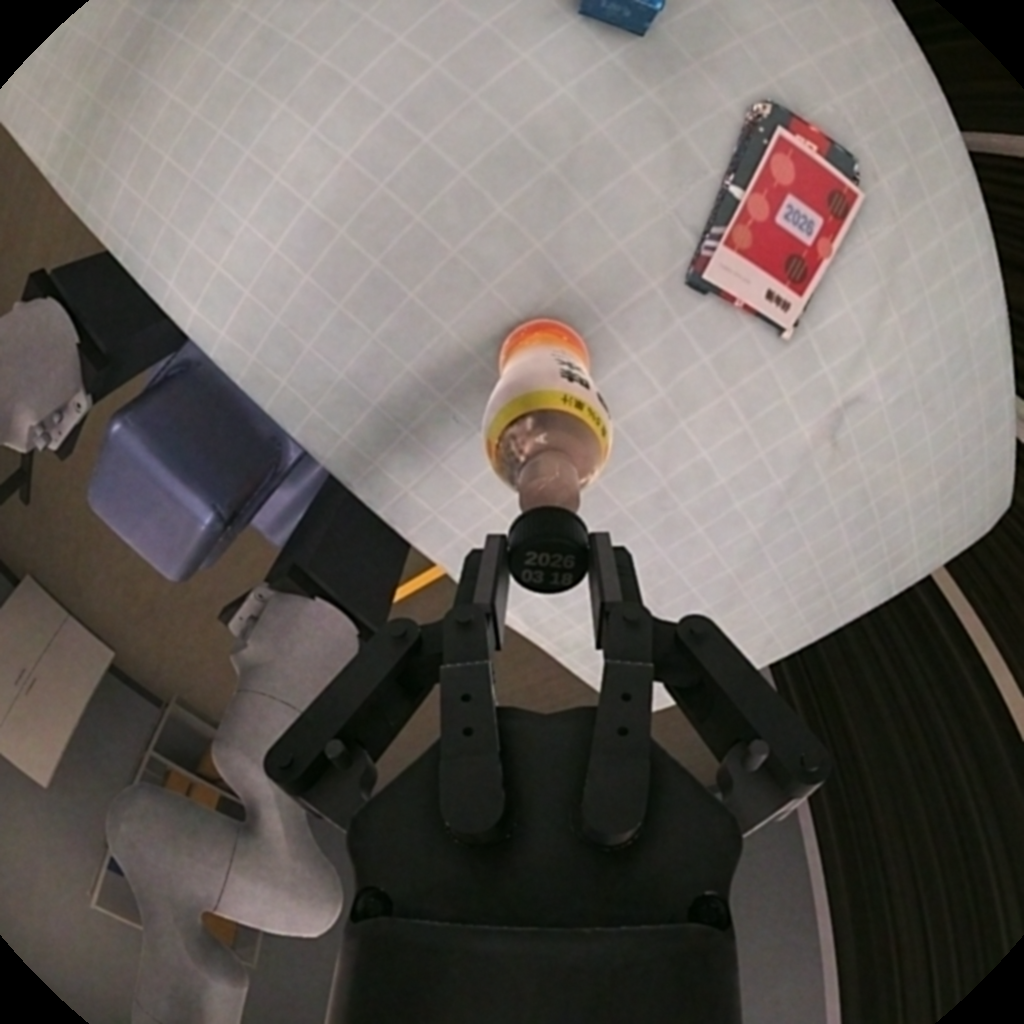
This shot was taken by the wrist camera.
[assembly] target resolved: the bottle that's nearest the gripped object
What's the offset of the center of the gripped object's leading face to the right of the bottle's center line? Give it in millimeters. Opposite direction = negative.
-0.7
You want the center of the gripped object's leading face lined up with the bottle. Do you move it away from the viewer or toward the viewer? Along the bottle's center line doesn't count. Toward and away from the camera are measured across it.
Toward
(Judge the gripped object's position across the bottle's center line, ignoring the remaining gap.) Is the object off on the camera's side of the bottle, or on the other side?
the other side
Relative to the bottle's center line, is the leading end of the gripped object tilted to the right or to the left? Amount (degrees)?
0 degrees
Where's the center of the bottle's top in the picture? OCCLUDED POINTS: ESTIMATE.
(549, 502)
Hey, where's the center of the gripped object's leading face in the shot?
(548, 537)
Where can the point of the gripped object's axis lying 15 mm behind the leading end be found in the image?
(548, 565)
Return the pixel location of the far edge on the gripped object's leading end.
(548, 567)
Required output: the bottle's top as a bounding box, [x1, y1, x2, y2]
[518, 476, 580, 526]
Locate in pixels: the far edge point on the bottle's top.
(549, 526)
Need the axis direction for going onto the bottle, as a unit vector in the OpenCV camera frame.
[0.05, -0.60, 0.79]
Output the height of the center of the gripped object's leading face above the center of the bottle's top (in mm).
18.5 mm
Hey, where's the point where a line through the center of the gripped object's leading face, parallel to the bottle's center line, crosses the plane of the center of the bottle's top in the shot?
(548, 508)
